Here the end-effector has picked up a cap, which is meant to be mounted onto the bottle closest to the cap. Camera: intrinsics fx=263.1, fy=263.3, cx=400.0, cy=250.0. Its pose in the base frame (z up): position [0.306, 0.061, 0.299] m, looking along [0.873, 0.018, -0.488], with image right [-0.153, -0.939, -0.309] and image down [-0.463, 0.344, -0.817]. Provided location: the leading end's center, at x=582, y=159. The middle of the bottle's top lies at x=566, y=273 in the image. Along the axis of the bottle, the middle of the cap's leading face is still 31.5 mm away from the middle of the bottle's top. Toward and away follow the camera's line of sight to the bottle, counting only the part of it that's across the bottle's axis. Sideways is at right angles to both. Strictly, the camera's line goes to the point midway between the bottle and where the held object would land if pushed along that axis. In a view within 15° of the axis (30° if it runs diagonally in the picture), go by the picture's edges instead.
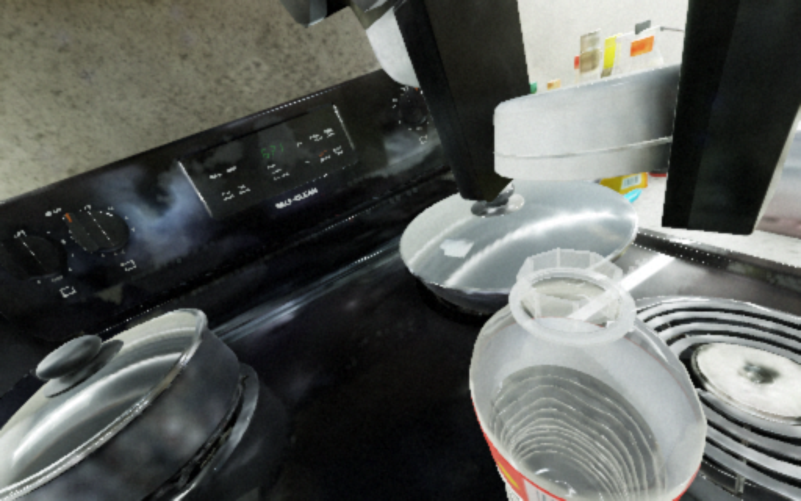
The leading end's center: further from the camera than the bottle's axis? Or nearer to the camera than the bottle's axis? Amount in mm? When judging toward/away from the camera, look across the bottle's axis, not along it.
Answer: nearer, 7 mm
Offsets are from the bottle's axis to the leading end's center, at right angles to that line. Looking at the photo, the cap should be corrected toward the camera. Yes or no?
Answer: No
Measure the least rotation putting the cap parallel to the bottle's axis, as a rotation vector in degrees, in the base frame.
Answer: [-7, -5, 0]
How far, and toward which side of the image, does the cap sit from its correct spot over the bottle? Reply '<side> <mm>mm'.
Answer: right 3mm
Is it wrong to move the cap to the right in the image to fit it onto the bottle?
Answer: Yes
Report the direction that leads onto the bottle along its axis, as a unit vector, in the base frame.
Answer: [0.00, 0.00, -1.00]
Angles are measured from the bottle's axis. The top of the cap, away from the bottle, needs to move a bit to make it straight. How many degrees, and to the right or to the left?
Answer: 3° to the left
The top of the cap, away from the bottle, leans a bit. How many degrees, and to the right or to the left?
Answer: 3° to the right
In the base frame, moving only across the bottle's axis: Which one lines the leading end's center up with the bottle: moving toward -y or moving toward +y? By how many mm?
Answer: -y, 3 mm
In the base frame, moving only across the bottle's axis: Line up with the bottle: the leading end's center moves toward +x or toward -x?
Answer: +x
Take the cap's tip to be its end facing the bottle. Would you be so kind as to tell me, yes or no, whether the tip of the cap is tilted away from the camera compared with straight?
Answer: No
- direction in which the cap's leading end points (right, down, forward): [0.21, 0.89, 0.41]
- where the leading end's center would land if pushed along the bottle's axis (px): x=578, y=294
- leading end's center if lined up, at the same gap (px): x=566, y=148
